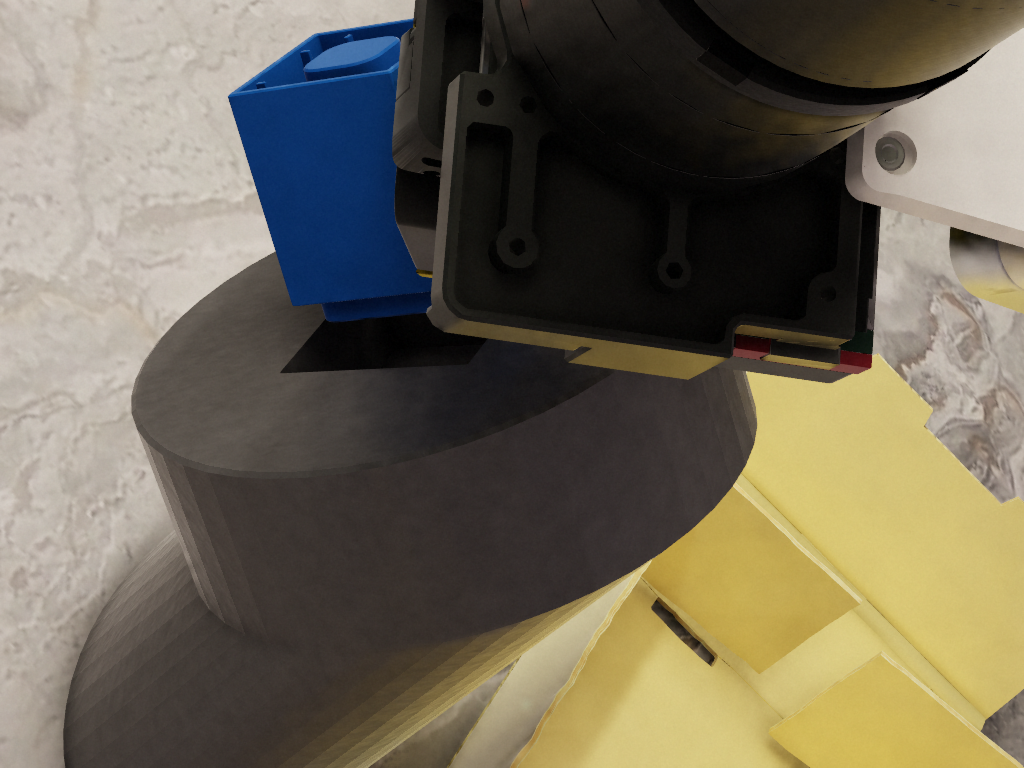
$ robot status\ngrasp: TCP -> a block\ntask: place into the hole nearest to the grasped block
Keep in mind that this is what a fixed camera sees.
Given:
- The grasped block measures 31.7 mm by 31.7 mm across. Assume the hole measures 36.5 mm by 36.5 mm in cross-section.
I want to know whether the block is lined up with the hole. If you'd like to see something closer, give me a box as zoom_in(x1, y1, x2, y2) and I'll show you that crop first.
zoom_in(150, 0, 630, 480)
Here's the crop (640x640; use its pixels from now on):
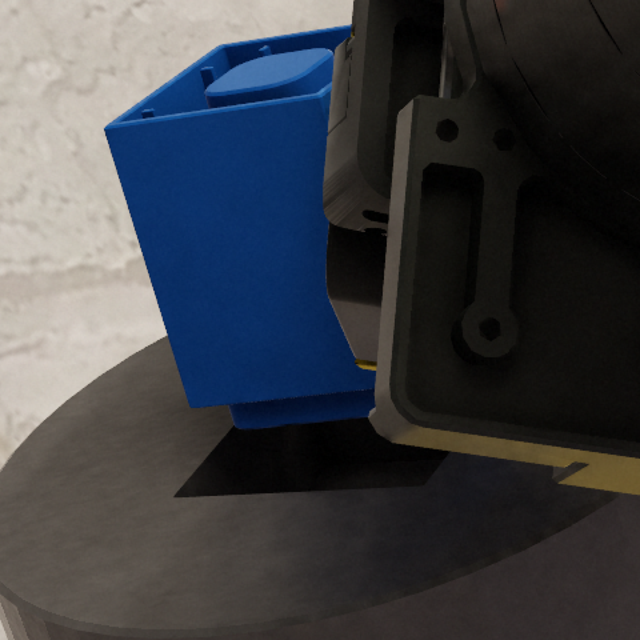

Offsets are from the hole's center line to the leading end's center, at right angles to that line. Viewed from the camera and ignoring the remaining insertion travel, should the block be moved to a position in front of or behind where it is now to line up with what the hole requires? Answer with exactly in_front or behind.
in_front

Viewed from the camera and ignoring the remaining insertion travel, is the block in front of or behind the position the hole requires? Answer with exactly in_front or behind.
behind

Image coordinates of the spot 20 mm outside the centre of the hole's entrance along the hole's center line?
(310, 282)

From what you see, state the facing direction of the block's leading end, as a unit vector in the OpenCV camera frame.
[0.26, 0.91, 0.32]

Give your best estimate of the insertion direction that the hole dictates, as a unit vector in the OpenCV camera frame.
[0.27, 0.86, 0.44]

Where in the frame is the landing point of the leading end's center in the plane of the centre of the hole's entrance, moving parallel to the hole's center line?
(368, 408)

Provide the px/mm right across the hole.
7.8

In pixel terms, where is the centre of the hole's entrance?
(355, 419)

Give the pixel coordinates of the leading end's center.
(360, 383)

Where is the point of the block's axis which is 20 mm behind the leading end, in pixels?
(317, 238)

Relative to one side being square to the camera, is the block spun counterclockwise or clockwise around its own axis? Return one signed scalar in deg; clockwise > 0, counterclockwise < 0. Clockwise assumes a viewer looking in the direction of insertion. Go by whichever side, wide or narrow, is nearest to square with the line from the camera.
+31.5

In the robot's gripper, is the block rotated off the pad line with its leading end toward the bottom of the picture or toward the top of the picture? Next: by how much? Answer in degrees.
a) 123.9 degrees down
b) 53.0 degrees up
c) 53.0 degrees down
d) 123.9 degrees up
c

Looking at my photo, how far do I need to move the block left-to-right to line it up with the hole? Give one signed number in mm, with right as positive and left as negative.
-2.1 mm

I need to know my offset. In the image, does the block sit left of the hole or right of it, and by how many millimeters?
Right of it, 2.1 mm

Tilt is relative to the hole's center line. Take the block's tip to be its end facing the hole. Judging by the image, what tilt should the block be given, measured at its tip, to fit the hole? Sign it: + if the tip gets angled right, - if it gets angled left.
1.6°

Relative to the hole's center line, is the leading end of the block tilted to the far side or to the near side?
near side

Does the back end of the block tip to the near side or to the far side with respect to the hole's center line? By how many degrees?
7.2 degrees to the far side

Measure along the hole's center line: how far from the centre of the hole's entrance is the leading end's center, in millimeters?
3.7 mm

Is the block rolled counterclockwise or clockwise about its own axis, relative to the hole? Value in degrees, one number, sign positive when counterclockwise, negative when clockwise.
+0.5

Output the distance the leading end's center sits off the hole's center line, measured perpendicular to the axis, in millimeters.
2.8
